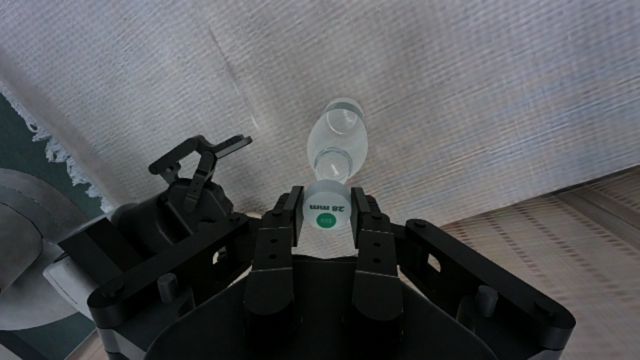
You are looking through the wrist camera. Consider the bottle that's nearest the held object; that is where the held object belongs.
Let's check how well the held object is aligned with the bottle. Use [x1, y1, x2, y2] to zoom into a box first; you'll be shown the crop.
[280, 120, 400, 240]
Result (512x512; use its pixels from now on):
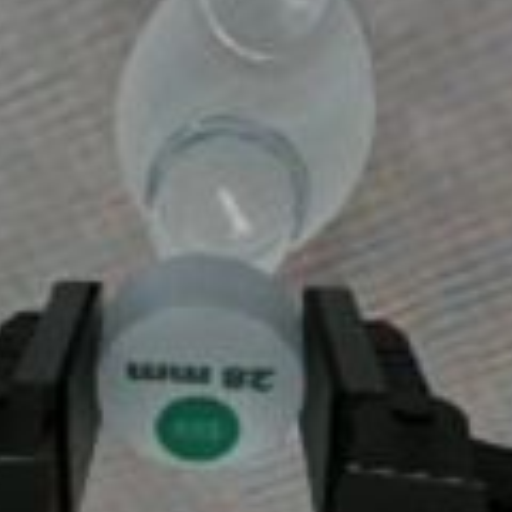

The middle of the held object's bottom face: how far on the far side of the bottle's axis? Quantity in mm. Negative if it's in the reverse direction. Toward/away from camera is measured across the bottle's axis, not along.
4.8

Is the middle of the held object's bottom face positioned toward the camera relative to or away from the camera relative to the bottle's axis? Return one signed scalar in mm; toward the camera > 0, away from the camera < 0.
-4.8

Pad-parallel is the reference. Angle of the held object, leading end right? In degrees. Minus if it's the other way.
0

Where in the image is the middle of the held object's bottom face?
(201, 338)

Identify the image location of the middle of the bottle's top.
(220, 227)

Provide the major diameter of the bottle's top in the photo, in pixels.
144 px

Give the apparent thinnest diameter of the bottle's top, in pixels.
133 px

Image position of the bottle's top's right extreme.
(291, 242)

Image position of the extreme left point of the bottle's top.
(149, 212)

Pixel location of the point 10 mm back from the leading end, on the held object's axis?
(200, 378)

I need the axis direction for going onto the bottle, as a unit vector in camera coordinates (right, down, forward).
[0.12, -0.40, 0.91]

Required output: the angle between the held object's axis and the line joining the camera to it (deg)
35°

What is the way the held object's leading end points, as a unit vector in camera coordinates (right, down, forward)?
[0.04, -0.51, 0.86]

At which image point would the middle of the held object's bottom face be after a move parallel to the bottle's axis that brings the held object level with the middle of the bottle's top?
(219, 251)

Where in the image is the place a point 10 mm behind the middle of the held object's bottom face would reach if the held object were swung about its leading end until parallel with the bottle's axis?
(194, 370)

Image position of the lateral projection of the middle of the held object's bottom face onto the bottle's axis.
(202, 310)
